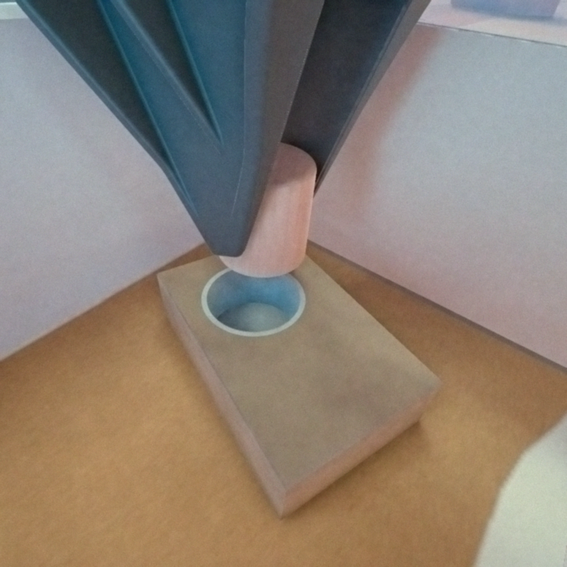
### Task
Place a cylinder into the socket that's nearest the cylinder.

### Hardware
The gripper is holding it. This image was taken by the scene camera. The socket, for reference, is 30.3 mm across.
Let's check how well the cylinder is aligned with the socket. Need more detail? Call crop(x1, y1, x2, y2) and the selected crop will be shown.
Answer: crop(180, 170, 390, 380)
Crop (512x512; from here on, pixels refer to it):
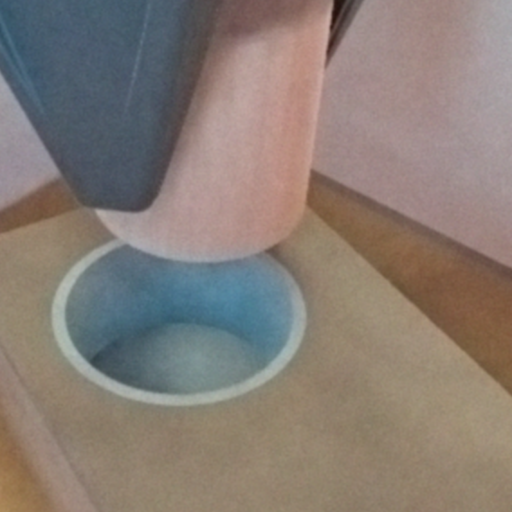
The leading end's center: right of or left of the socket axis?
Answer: Right
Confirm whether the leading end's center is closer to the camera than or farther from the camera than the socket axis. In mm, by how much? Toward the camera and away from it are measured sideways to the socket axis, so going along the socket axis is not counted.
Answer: Farther, 11 mm
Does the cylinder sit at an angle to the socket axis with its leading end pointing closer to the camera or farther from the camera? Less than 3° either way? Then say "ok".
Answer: ok
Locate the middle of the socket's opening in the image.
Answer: (180, 307)
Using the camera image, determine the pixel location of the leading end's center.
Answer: (199, 191)
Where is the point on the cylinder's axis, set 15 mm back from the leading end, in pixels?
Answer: (203, 95)
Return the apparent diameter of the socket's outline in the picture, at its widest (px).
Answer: 228 px
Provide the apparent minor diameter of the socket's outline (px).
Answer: 159 px
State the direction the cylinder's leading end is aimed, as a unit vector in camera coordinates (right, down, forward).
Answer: [-0.07, 0.73, 0.68]
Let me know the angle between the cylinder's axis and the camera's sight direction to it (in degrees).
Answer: 52°
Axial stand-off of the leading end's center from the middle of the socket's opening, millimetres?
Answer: 11 mm
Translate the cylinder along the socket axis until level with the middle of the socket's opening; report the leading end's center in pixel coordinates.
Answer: (197, 252)
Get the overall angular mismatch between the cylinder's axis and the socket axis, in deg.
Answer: 1°
